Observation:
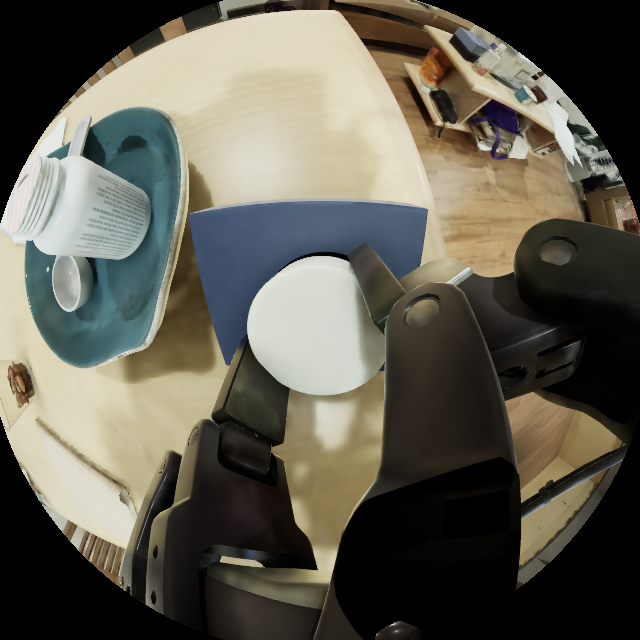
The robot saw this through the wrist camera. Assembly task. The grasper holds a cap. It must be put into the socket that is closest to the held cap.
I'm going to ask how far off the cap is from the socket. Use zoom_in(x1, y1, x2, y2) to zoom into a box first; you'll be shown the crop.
zoom_in(220, 220, 440, 440)
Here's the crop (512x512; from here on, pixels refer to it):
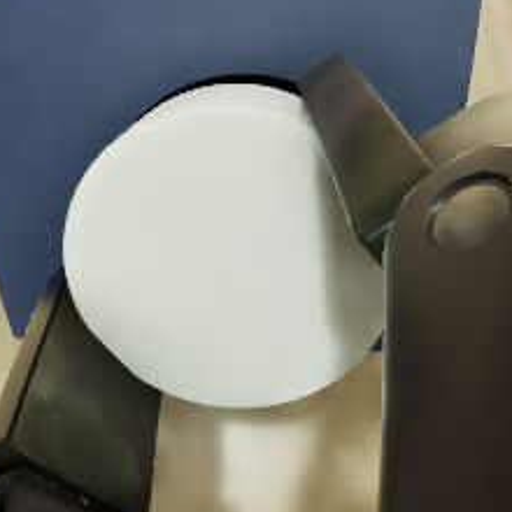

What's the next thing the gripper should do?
Tilt the cap's tail end 4° right and 9° to the far side, pivoting on its leading end. Move the cap 0.9 mm right. Then push it straight in.

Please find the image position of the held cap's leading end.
[238, 227]

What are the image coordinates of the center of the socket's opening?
[245, 209]

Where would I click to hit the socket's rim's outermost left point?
[109, 202]

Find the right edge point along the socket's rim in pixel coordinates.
[381, 216]

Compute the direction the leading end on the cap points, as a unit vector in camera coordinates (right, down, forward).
[0.11, -0.40, 0.91]

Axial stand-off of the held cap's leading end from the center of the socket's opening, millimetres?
6.1 mm

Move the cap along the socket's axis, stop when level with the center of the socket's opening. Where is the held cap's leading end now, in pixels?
[240, 207]

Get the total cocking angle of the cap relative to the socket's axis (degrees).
10
